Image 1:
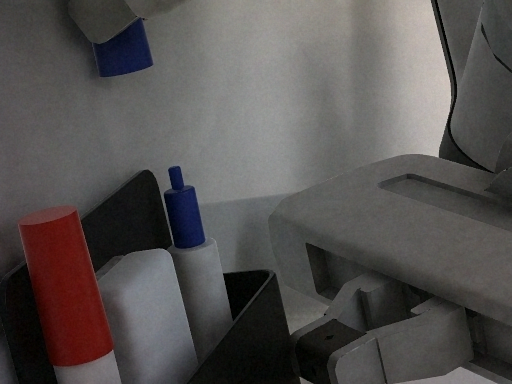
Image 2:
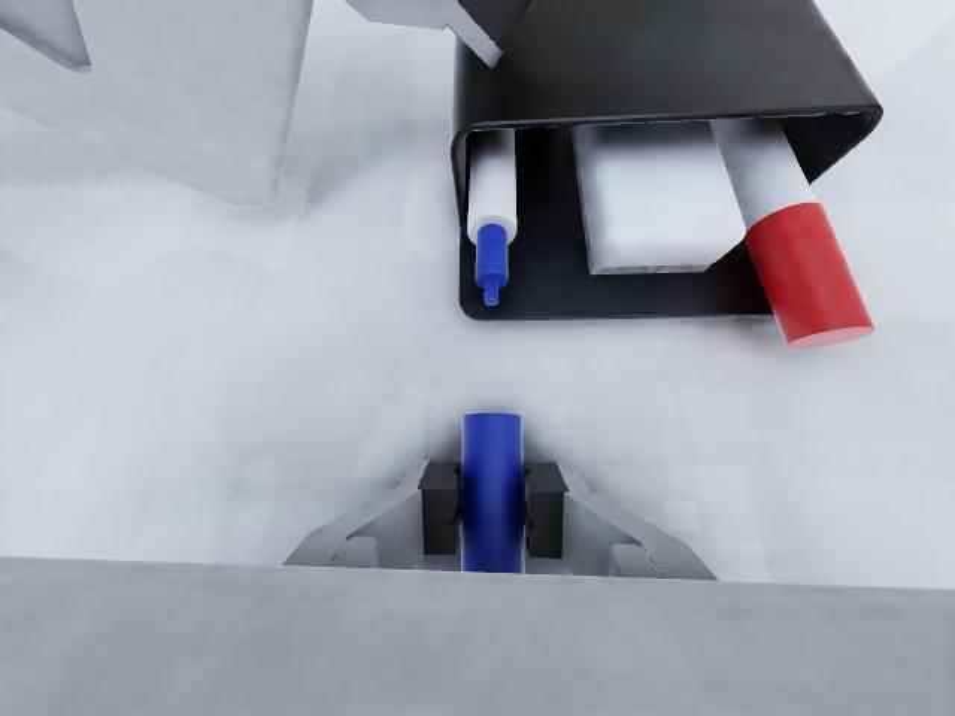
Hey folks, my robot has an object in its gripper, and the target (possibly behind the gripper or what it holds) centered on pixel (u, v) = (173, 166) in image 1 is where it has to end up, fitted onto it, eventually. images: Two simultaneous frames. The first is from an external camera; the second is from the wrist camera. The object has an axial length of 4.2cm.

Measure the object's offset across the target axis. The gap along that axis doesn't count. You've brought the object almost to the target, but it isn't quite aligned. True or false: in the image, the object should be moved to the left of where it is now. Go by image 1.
False
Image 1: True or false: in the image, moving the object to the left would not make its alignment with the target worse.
False
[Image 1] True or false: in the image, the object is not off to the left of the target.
False
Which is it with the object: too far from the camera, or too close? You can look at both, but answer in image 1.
Too far from the camera, 3 mm.
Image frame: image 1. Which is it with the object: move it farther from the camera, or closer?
Move it closer to the camera, 3 mm.
